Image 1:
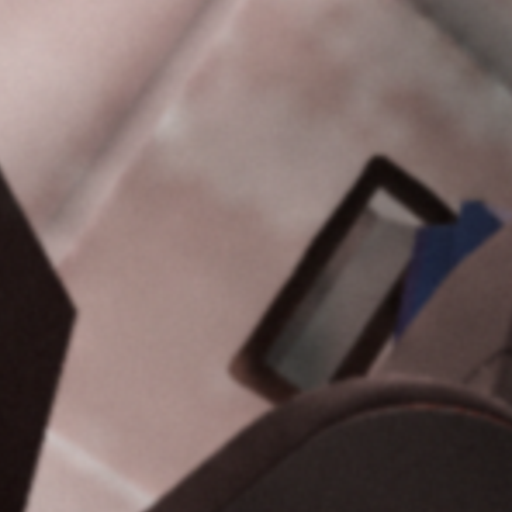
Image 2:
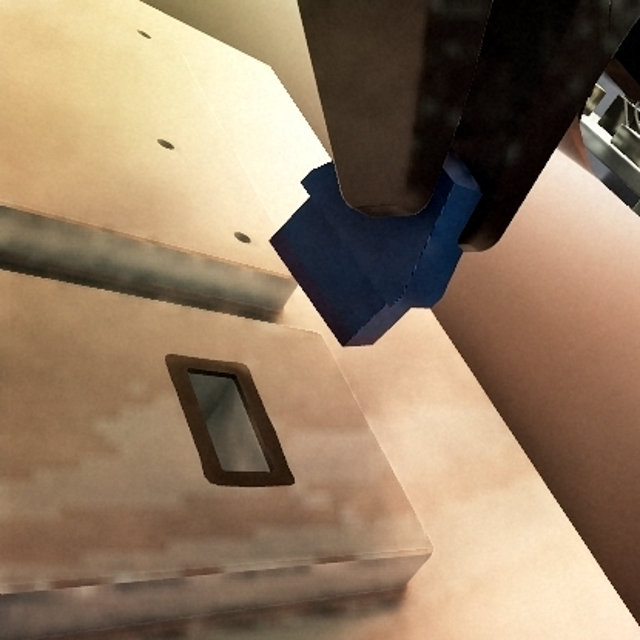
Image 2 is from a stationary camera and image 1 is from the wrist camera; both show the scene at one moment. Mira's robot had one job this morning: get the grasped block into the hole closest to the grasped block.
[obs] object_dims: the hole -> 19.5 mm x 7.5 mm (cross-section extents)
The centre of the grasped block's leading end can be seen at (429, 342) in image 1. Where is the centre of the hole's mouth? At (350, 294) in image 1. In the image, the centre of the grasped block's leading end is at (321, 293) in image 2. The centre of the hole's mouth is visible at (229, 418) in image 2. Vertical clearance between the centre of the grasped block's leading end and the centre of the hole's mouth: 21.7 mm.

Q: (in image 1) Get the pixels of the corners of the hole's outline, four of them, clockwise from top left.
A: (380, 184), (435, 229), (320, 404), (260, 361)

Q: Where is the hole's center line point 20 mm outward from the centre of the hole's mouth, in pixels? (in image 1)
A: (460, 331)

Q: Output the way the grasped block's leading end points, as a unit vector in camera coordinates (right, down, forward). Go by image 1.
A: [-0.54, 0.04, 0.84]

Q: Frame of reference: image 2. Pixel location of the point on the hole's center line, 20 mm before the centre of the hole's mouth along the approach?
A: (302, 311)

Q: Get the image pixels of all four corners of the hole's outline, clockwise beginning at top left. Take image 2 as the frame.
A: (185, 367), (236, 373), (276, 472), (222, 471)

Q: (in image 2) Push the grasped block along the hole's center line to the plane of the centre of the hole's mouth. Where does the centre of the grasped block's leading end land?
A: (244, 407)

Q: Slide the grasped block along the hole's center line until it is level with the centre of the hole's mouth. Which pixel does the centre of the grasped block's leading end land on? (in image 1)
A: (311, 300)

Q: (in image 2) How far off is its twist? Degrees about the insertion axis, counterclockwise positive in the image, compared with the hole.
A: +20

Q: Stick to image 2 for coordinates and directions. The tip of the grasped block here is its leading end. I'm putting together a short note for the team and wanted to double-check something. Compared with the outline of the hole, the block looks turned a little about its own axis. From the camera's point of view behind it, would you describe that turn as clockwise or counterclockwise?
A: Counterclockwise

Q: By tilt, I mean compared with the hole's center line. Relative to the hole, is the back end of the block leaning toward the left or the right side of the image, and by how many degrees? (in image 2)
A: Toward the right side, 9 degrees

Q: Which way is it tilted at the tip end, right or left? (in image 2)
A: left

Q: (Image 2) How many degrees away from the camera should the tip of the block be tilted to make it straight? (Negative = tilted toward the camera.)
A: -2°

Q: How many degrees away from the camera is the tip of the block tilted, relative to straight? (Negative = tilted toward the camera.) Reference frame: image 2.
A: 2°

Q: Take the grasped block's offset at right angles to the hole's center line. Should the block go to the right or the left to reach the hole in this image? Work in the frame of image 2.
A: The left

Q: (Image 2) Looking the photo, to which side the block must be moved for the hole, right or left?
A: Left

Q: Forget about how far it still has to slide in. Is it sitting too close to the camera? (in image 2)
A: No

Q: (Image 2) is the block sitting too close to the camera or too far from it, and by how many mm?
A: too far from the camera, 3.8 mm

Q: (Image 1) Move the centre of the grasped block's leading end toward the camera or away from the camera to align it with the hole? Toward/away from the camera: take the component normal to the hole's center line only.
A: Away

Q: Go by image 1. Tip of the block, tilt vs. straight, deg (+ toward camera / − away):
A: -4°

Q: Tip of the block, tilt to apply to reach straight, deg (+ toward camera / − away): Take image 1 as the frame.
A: 4°
